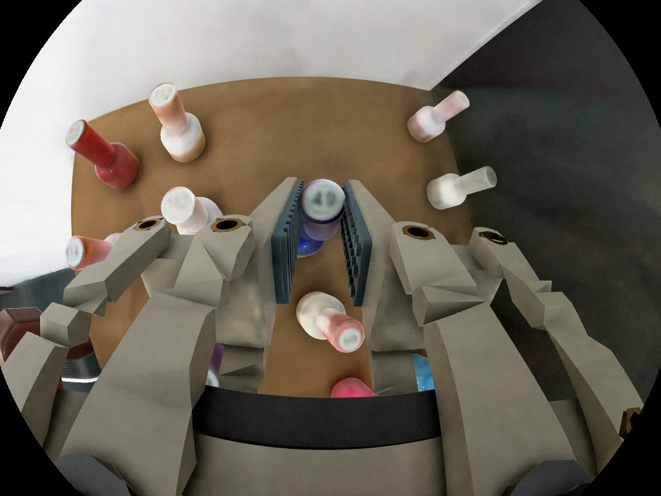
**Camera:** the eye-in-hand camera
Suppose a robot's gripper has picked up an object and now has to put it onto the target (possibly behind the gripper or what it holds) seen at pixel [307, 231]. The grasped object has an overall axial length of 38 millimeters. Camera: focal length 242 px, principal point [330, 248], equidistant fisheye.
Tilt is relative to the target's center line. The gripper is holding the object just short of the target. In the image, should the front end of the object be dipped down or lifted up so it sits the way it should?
up
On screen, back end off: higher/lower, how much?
Higher, 4°
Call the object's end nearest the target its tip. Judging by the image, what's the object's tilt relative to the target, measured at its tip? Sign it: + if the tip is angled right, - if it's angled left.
14°
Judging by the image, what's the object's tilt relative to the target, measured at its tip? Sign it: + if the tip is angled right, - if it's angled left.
14°
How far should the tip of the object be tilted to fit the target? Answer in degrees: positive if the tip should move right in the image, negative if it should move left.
-14°
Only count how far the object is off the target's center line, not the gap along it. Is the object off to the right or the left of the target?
It's off to the right.
